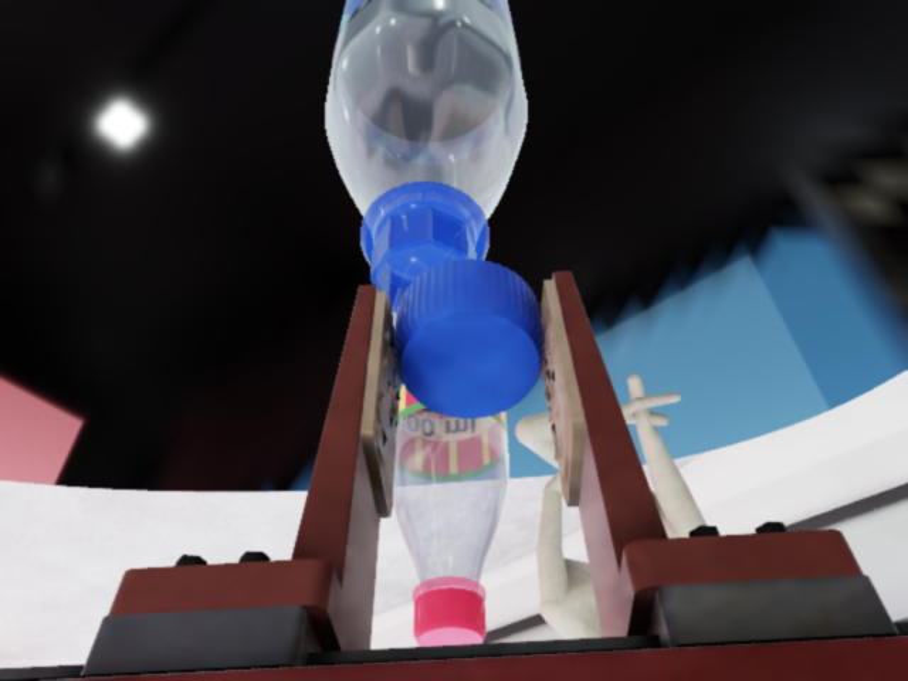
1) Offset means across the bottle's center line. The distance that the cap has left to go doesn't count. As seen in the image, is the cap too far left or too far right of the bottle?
Too far right
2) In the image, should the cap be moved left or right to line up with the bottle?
Left
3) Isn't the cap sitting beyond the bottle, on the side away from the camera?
No
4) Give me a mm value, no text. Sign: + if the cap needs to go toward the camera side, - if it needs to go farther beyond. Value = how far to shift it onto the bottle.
-2.1
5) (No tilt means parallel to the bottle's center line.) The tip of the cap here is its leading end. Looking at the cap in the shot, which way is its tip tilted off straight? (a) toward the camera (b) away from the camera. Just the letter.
b
